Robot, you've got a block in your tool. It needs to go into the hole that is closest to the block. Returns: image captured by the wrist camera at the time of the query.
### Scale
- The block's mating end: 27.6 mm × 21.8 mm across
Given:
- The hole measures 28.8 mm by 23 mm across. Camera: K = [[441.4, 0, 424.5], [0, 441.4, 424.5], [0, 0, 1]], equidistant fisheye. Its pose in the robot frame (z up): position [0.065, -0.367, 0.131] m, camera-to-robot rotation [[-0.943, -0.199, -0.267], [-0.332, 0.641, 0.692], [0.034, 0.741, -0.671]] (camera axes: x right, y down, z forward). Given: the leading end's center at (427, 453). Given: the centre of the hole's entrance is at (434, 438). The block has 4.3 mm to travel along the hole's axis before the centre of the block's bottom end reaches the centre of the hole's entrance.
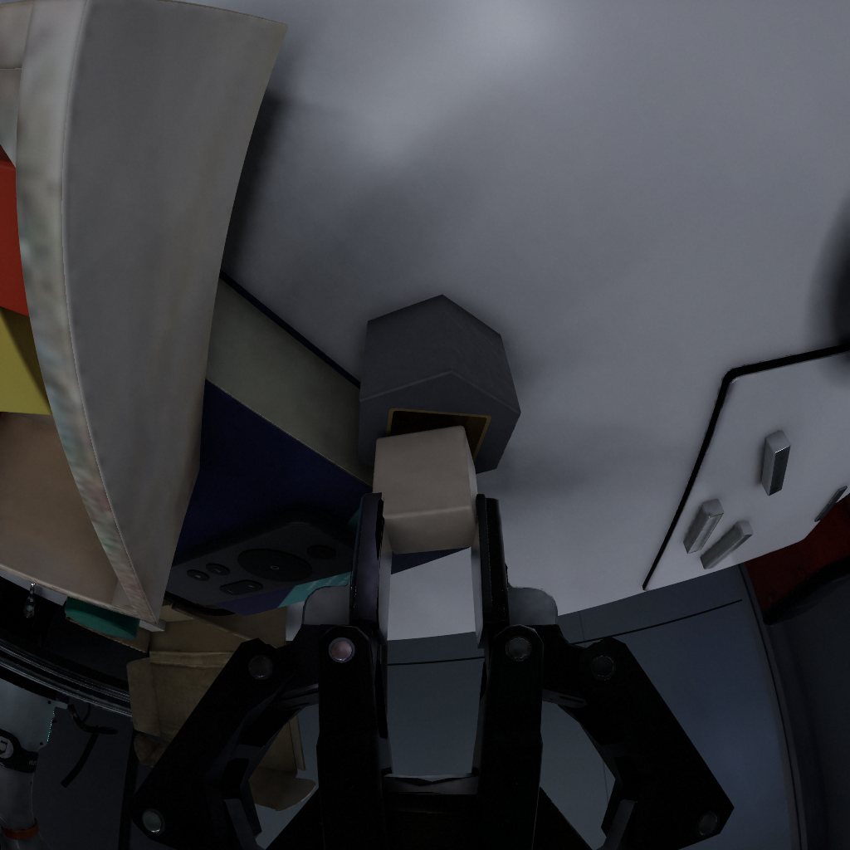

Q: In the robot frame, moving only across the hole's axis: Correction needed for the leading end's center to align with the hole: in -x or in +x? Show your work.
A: Move right ≈ 2.6 mm, along [-0.93, -0.37, 0.00]
Move away from the camera ≈ -1.6 mm, along [-0.37, 0.93, 0.00]
x: 2.6 × -0.93 + -1.6 × -0.37 = -1.8 mm
=> -x

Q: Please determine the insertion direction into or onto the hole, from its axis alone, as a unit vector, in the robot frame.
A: [0.00, 0.00, -1.00]

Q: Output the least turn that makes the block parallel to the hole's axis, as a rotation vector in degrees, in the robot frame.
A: [0, -3, 0]

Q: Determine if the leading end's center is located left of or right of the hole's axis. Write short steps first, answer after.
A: Leading end at (427, 453), hole at (434, 438)
Gap along the axis ≈ 4.3 mm
Pushed straight in, it lands at (427, 442)
Its miss has a component of 8.0 px left
Scale that way ≈ 3.14 px/mm
Offset = 8.0 / 3.14 = 2.5 mm
=> left

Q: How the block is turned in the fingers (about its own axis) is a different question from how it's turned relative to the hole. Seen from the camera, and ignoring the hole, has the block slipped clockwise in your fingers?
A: No

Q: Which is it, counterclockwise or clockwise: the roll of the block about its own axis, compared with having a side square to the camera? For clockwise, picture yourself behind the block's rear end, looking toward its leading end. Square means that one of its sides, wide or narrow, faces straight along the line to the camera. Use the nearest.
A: counterclockwise

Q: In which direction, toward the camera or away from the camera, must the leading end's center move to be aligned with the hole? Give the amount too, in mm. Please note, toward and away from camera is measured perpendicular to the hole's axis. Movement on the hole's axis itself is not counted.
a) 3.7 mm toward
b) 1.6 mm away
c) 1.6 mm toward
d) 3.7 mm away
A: c

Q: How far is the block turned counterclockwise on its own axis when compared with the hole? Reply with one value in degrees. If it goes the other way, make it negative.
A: 23

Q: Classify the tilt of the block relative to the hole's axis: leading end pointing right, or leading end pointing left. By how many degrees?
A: right, 3 deg

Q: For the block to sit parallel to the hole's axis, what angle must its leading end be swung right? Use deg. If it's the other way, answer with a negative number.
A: -3

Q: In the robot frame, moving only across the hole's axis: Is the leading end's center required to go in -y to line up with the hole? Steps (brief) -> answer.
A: Move right ≈ 2.6 mm, along [-0.93, -0.37, 0.00]
Move away from the camera ≈ -1.6 mm, along [-0.37, 0.93, 0.00]
y: 2.6 × -0.37 + -1.6 × 0.93 = -2.4 mm
=> yes

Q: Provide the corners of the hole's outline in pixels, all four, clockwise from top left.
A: (393, 410), (487, 417), (470, 463), (386, 458)

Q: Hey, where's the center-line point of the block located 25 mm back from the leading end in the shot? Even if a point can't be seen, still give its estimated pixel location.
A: (425, 522)

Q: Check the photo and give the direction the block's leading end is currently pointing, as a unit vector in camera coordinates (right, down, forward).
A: [0.02, -0.73, 0.68]

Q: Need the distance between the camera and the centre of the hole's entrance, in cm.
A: 14.0 cm

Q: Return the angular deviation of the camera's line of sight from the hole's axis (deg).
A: 50 deg
